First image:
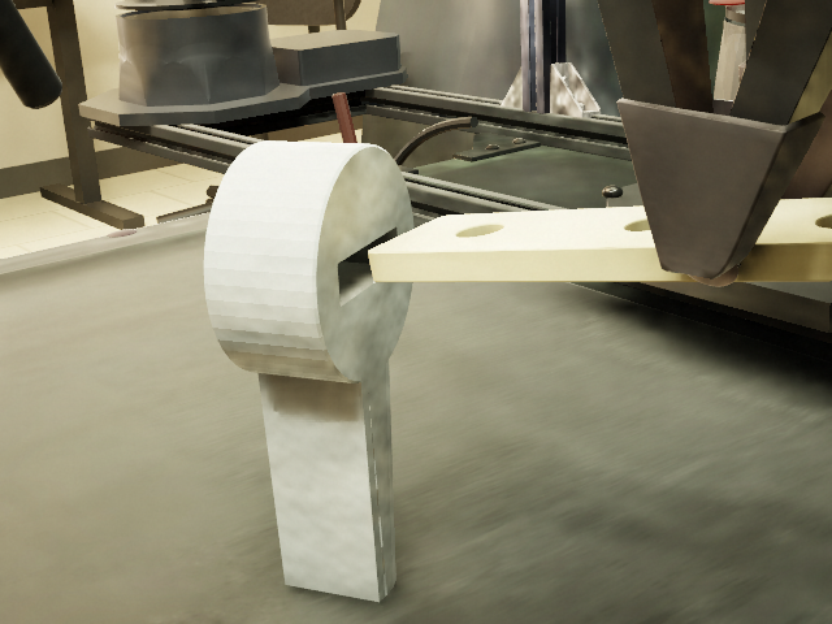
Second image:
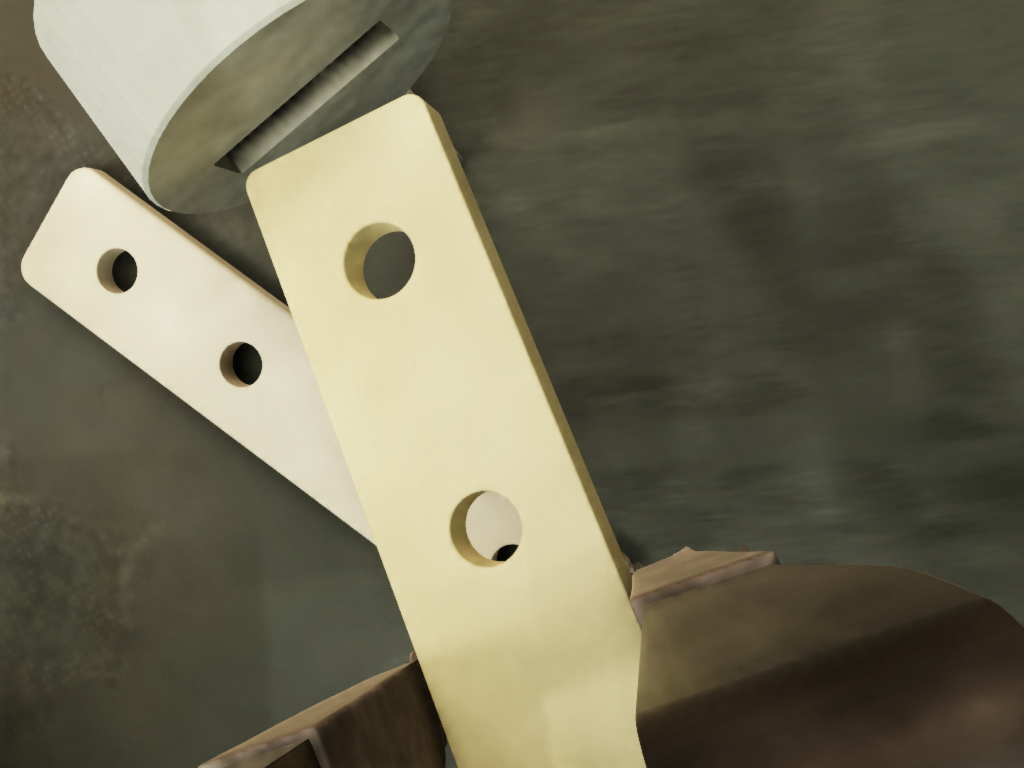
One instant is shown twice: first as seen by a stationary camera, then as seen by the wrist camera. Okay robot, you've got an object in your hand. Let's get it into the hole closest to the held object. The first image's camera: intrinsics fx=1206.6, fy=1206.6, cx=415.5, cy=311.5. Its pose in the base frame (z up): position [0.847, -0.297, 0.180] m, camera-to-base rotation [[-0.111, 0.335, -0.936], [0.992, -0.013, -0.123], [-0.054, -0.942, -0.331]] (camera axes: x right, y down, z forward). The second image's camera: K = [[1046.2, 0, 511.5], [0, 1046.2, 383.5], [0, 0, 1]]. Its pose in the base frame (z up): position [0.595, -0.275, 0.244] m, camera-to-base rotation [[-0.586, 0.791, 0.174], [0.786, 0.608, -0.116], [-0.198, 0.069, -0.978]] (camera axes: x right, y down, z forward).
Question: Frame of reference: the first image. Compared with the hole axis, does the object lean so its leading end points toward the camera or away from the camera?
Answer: Away

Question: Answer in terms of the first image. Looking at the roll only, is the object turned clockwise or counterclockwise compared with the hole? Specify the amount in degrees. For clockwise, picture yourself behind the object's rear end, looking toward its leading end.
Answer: 2 degrees counterclockwise

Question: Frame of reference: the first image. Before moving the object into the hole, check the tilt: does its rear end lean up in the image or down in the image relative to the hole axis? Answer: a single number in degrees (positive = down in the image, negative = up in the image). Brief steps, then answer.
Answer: Leading end at (405, 248)
50 mm back along its center line: (620, 243)
If it were straight, that would be at (644, 263)
The difference has a component of 17.7 px up in the image
At about 5.33 px/mm, that's 17.7 / 5.33 = 3.3 mm
Its rear end leans asin(3.3 / 50) = 4° that way, so its leading end points down in the image
Answer: -4

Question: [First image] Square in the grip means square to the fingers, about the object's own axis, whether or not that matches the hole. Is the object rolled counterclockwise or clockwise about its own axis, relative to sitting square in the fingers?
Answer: Counterclockwise

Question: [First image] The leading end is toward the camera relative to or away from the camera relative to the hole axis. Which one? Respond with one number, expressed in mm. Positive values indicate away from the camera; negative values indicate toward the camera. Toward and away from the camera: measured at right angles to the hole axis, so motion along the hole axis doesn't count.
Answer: -0.4

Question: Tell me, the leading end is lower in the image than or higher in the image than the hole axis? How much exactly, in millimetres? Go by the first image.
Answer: 4.0 mm higher

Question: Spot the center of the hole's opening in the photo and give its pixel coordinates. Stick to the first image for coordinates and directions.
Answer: (369, 264)

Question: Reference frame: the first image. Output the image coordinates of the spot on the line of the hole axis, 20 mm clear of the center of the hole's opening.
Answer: (458, 271)

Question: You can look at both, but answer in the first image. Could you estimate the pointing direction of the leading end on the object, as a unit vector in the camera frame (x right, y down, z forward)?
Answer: [-0.79, -0.01, 0.61]

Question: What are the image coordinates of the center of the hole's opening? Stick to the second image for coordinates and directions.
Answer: (307, 100)

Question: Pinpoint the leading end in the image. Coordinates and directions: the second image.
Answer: (335, 138)

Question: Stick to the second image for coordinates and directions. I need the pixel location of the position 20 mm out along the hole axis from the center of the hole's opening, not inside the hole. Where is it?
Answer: (392, 215)

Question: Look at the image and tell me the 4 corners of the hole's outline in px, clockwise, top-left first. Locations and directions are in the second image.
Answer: (212, 165), (380, 19), (400, 38), (241, 174)

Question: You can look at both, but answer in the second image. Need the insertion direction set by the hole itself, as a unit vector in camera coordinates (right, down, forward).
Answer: [-0.59, -0.80, 0.06]

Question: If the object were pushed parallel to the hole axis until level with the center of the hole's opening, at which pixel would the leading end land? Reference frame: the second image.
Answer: (300, 91)

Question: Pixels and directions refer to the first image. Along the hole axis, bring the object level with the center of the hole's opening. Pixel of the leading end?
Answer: (370, 245)
